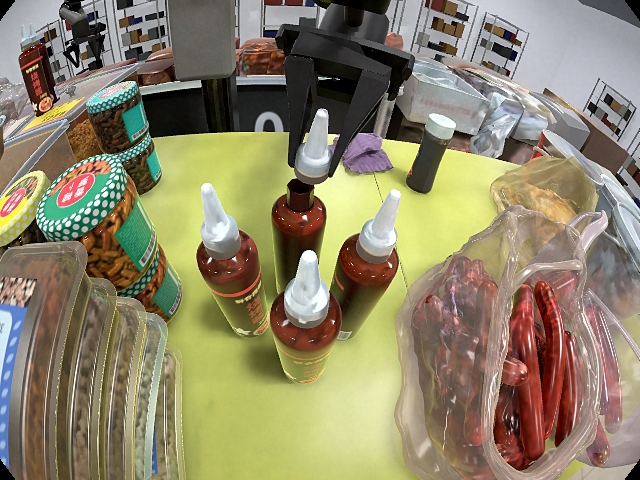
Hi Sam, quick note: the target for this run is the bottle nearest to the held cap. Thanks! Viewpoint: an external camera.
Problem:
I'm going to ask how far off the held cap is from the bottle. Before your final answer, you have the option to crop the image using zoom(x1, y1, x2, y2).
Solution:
zoom(210, 70, 370, 230)
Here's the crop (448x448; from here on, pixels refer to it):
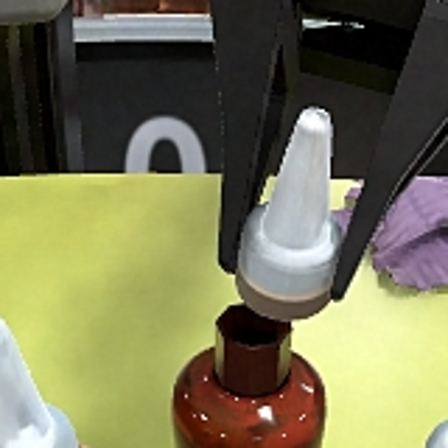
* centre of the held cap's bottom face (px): x=284, y=284
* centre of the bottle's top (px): x=254, y=324
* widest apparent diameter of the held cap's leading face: 99 px
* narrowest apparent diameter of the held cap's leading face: 72 px
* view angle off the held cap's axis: 43 degrees
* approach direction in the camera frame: [-0.10, 0.62, 0.78]
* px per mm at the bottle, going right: 3.5
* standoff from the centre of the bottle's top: 13 mm
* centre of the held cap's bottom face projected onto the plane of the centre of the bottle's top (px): x=281, y=319

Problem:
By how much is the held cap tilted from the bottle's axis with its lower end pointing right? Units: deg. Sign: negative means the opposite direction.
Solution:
-3

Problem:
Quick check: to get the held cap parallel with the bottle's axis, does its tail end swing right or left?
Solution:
left

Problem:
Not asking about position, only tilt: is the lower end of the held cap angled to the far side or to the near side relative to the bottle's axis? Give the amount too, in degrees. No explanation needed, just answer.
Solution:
far side, 10 degrees

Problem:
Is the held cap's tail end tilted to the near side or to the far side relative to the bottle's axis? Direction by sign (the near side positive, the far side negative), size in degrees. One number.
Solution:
10
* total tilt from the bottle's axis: 11 degrees
